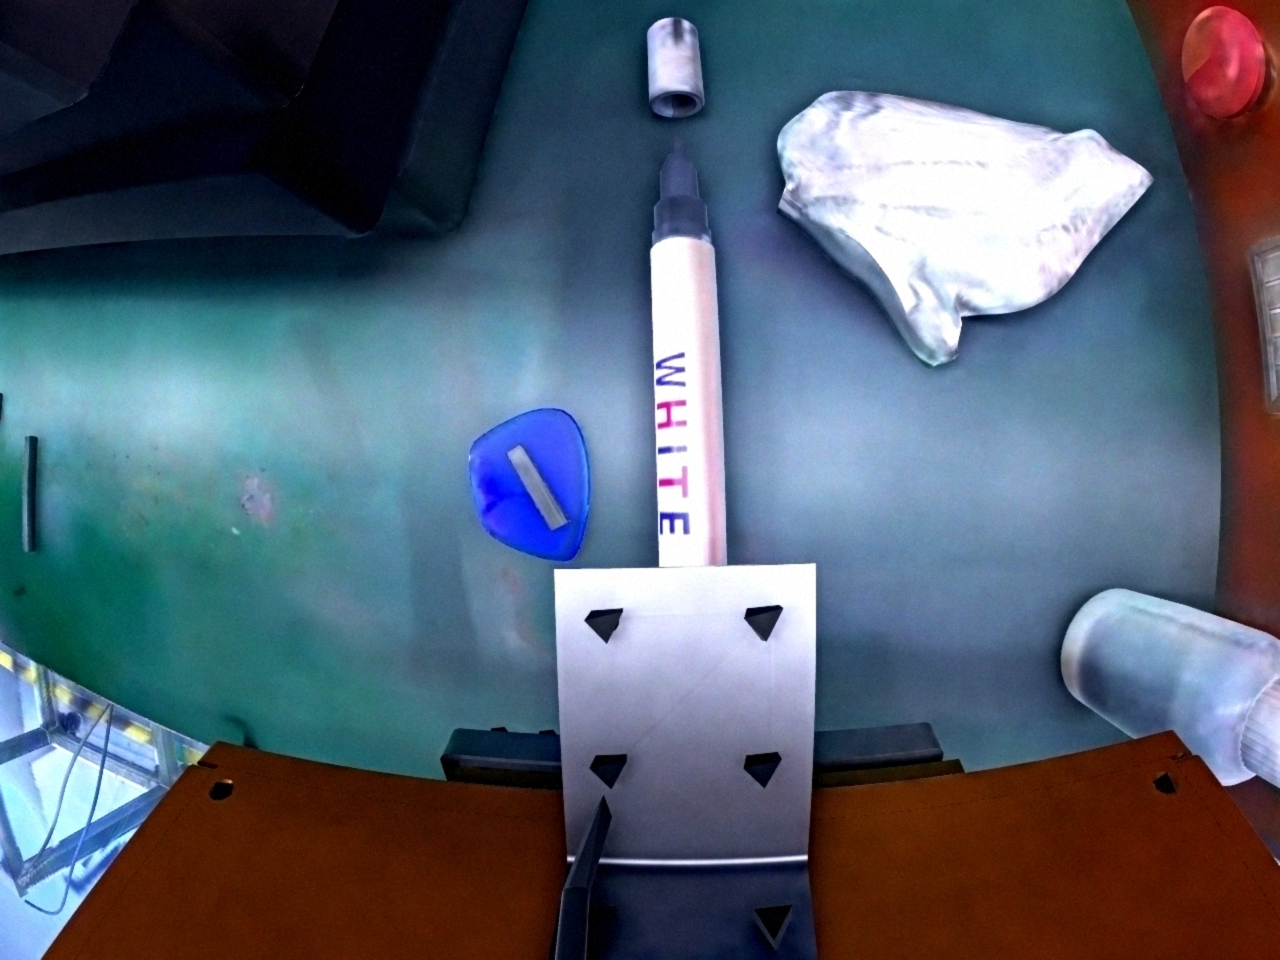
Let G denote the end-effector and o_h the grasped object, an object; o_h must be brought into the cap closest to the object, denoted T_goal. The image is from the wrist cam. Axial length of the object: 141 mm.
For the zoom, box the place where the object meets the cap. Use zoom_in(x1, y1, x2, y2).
zoom_in(580, 60, 770, 250)
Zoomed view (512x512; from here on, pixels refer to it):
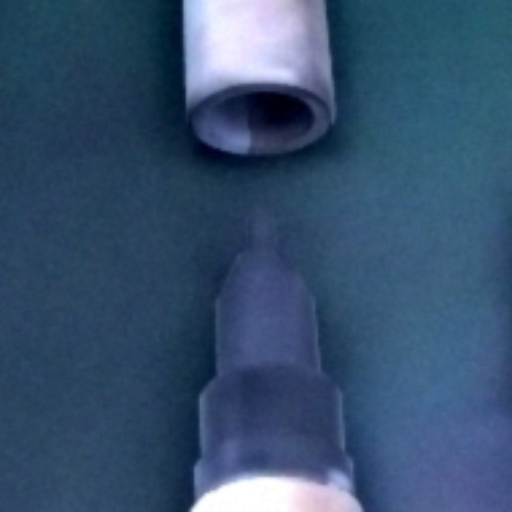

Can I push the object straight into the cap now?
Not yet. Tilt the object's tail end 3 deg away from the viewer, pivoting on its leading end. Shift the object 1.9 mm away from the viewer. Then push it straight in.
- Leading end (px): [259, 206]
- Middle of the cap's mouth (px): [261, 120]
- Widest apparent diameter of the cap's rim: 108 px
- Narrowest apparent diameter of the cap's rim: 55 px
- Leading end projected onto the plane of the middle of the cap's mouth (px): [254, 111]
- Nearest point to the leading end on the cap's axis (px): [266, 214]
